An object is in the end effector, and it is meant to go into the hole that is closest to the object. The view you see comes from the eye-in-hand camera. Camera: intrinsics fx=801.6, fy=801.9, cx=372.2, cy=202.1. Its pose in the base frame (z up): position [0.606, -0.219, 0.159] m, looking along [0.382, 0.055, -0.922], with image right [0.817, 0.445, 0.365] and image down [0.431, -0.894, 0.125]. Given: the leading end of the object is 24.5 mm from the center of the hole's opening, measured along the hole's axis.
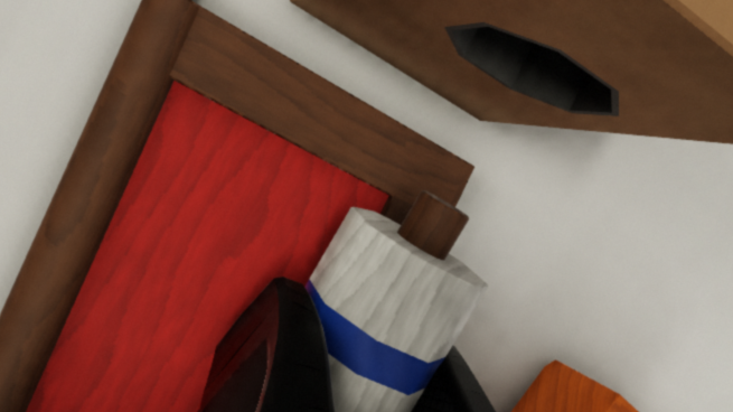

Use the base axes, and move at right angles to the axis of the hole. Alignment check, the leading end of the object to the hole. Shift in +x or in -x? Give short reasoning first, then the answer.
Move right ≈ 3.0 mm, along [0.88, 0.00, 0.47]
Move away from the camera ≈ -3.5 mm, along [0.47, 0.00, -0.88]
x: 3.0 × 0.88 + -3.5 × 0.47 = 1.0 mm
Answer: +x
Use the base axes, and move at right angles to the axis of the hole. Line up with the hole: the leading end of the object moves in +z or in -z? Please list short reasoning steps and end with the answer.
Move right ≈ 3.0 mm, along [0.88, 0.00, 0.47]
Move away from the camera ≈ -3.5 mm, along [0.47, 0.00, -0.88]
z: 3.0 × 0.47 + -3.5 × -0.88 = 4.5 mm
Answer: +z
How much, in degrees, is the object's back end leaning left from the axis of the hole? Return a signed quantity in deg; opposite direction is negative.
5
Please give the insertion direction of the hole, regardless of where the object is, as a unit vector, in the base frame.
[0.00, 1.00, 0.00]
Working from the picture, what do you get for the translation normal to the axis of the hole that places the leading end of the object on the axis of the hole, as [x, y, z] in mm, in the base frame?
[1.0, 0.0, 4.5]
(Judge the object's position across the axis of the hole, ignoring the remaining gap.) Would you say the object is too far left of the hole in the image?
Yes
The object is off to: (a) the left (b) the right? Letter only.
a
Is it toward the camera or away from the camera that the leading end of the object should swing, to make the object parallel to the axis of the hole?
Away
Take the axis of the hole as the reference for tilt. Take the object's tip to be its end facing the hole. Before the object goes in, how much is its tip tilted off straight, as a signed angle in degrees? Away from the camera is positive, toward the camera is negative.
-9°
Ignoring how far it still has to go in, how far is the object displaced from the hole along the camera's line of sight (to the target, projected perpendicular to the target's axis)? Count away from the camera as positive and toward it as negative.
+3.5 mm
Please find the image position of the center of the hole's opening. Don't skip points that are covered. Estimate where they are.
(532, 71)
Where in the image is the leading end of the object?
(446, 203)
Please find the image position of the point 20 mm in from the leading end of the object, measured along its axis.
(383, 307)
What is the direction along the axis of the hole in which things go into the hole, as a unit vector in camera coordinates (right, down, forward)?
[0.45, -0.89, 0.05]
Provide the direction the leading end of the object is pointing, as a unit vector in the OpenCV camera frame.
[0.50, -0.86, -0.11]
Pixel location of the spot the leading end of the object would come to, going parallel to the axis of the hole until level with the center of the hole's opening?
(512, 69)
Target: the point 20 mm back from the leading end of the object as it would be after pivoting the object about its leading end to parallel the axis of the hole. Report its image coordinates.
(391, 314)
